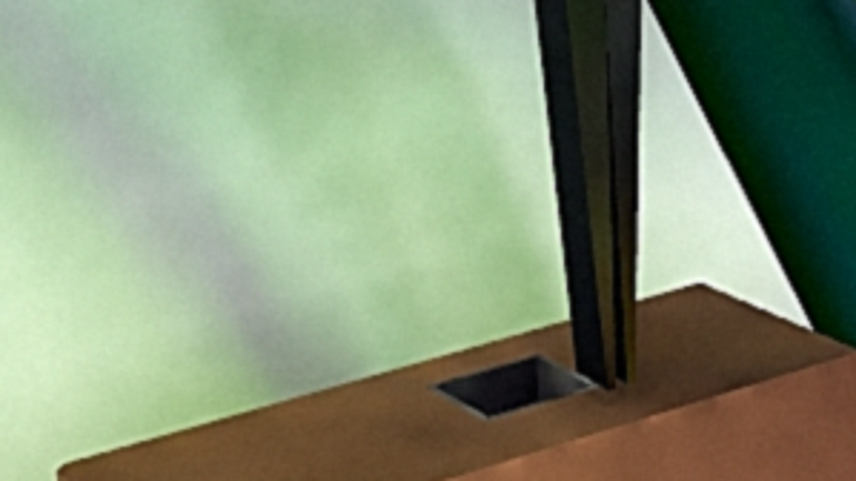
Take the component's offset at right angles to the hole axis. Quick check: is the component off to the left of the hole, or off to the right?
It's off to the right.
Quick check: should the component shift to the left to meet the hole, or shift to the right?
It should shift to the left.
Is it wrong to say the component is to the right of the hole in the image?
No
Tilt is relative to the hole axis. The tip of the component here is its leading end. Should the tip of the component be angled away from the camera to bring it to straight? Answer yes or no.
no
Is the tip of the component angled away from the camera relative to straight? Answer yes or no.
yes
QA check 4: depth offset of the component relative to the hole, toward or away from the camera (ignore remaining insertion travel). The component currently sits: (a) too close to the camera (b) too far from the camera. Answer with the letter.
a
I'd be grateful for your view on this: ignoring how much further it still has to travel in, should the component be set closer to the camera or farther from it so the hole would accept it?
farther
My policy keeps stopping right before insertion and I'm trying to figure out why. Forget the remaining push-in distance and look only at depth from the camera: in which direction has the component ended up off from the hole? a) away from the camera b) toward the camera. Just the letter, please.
b
